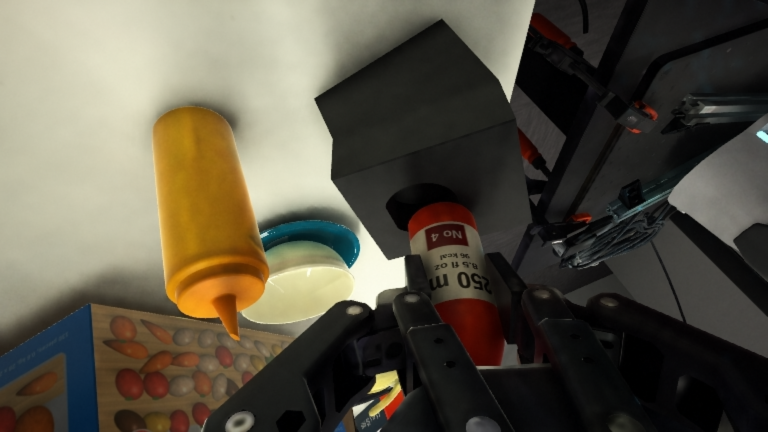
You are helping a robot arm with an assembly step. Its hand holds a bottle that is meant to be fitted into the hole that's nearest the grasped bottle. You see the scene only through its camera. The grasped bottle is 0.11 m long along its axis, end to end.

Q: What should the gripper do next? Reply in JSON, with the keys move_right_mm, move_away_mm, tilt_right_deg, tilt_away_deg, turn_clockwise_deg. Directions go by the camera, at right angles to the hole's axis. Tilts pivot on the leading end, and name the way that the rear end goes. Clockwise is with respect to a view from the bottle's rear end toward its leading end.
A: {"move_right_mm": -7.7, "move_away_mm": -8.3, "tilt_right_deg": 0, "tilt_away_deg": 3, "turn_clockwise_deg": 0}

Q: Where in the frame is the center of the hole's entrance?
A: (421, 209)

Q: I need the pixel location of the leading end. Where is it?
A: (439, 222)

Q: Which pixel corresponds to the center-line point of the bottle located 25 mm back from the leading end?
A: (447, 263)

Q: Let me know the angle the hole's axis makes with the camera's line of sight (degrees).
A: 49

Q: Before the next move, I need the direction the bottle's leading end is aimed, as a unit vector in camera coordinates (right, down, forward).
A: [-0.05, -0.72, 0.69]

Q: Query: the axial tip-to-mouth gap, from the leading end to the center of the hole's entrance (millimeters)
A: 3

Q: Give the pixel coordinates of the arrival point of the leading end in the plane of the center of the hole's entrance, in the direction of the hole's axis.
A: (438, 217)

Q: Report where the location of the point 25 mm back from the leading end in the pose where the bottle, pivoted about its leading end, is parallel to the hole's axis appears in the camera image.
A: (447, 265)

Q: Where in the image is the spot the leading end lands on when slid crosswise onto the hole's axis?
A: (422, 214)
